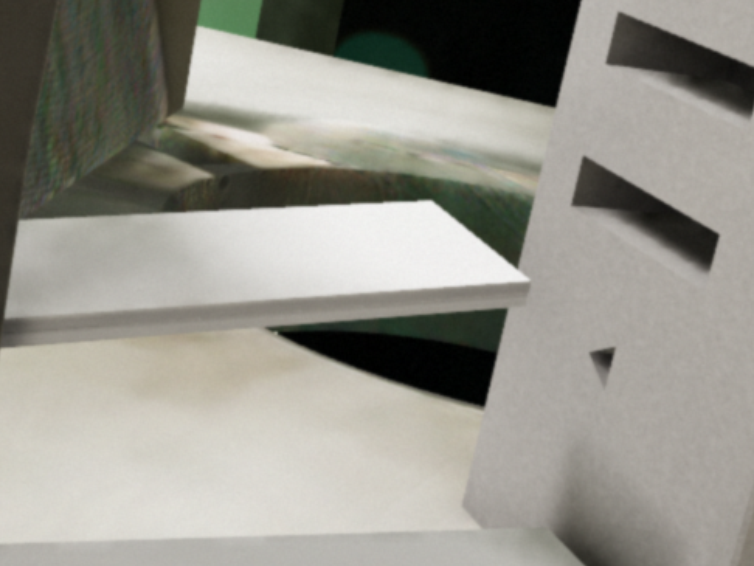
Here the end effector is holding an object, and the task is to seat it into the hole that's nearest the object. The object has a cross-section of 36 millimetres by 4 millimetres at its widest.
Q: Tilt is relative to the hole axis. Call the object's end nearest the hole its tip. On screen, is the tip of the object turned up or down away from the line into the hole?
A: up
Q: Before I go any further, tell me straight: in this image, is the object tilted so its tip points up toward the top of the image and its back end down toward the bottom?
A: Yes
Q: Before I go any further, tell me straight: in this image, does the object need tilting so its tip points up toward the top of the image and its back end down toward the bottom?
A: No
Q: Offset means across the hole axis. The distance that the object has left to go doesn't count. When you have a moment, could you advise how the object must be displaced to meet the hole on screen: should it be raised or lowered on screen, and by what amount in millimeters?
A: Raised, 7 mm
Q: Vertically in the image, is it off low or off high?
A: Low
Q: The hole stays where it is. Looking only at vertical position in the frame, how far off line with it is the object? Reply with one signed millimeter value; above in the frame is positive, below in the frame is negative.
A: -7 mm
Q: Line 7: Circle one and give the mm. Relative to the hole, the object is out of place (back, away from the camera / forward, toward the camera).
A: Back, away from the camera, 2 mm
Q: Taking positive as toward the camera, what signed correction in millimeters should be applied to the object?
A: +2 mm
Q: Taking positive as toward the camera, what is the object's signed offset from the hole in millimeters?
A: -2 mm
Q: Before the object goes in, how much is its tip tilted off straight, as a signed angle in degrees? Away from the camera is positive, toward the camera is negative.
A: -3°
